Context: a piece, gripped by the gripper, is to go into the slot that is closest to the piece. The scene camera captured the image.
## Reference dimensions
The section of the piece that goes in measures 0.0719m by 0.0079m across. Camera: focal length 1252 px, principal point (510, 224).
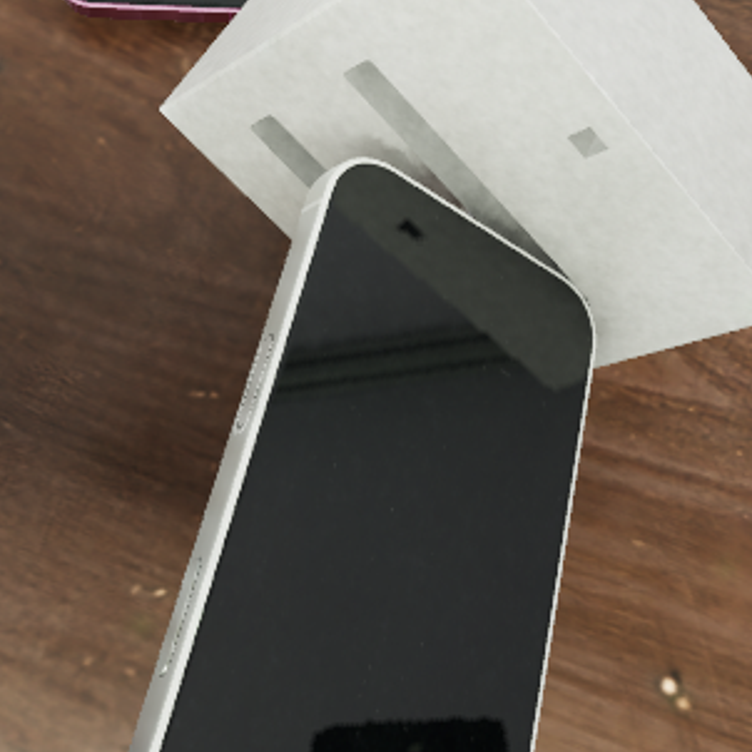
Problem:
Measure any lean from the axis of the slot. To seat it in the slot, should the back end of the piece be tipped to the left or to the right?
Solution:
left
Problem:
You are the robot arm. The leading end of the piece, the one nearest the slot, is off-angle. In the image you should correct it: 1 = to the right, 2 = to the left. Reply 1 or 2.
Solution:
1
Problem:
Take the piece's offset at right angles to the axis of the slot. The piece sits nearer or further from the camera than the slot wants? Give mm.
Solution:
Further, 1.8 mm.
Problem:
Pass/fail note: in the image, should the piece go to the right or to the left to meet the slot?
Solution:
To the left
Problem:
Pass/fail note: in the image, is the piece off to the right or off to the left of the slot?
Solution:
Off to the right
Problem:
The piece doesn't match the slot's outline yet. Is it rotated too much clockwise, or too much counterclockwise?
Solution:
It's rotated too much counterclockwise.
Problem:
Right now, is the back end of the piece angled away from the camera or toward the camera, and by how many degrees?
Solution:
Away from the camera, 6.6 degrees
